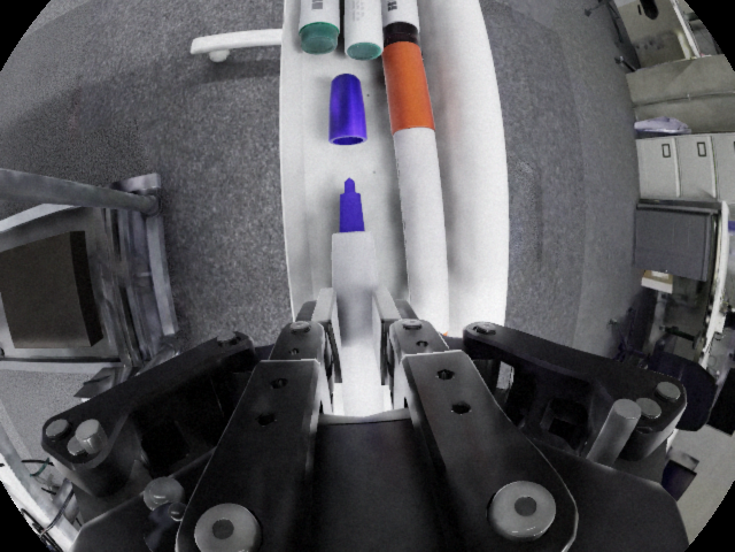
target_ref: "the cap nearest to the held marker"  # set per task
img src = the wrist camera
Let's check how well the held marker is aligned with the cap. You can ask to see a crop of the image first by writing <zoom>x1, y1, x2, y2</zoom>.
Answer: <zoom>290, 120, 430, 260</zoom>
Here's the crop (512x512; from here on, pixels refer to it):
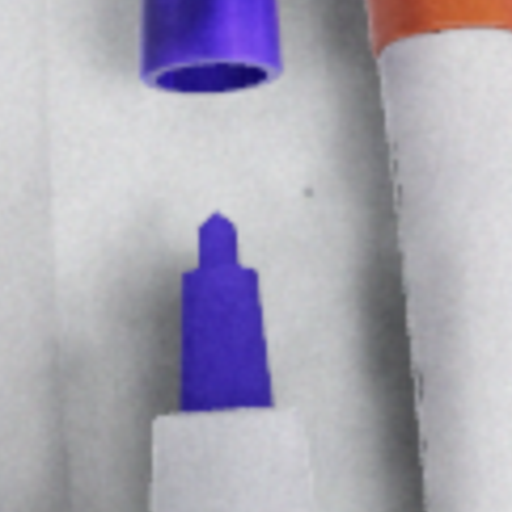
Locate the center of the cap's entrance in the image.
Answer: [211, 78]
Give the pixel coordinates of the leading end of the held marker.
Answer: [216, 209]
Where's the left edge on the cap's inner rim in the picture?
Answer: [155, 81]
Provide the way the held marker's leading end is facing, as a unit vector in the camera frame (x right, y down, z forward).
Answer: [-0.06, -0.99, -0.10]
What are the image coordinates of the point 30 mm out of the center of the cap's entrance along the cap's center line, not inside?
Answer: [225, 351]
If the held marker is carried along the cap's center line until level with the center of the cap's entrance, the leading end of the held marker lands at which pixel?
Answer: [209, 78]
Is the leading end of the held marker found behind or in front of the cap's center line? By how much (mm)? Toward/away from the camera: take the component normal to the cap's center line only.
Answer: Behind, 0.3 mm
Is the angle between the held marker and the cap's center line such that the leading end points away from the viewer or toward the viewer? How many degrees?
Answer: Away, 6°
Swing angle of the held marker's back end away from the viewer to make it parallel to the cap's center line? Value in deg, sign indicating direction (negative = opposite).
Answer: 6
